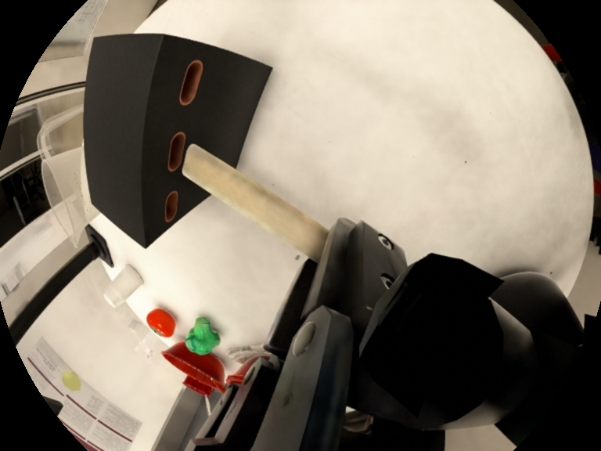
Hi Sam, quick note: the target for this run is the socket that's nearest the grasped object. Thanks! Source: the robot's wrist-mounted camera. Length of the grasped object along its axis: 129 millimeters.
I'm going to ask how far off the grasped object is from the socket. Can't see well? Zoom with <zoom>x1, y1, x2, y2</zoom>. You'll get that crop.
<zoom>120, 110, 300, 290</zoom>
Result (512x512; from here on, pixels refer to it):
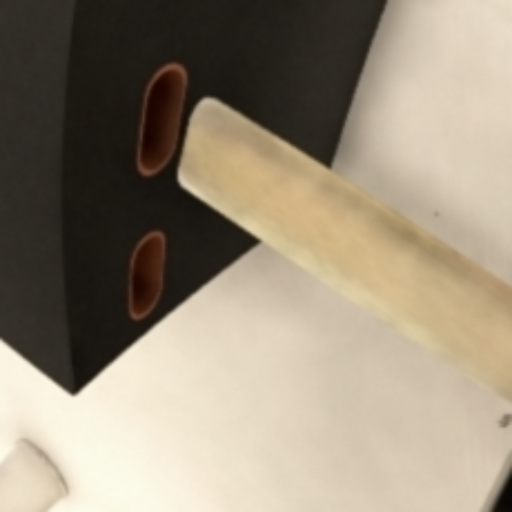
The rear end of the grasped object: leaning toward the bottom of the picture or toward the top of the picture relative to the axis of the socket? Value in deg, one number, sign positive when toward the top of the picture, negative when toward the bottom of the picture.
-6
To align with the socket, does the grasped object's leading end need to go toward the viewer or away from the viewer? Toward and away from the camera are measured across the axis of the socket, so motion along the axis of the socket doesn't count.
away
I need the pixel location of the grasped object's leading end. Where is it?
[192, 139]
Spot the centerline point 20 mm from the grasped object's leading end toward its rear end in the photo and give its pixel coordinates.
[310, 217]
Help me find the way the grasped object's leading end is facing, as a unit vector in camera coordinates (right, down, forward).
[-0.84, -0.54, -0.05]
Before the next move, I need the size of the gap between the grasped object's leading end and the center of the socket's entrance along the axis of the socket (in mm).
8.7
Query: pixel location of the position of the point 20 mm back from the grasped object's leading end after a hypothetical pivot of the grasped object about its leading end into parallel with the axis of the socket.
[318, 202]
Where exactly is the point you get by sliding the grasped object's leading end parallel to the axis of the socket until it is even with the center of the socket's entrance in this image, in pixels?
[146, 117]
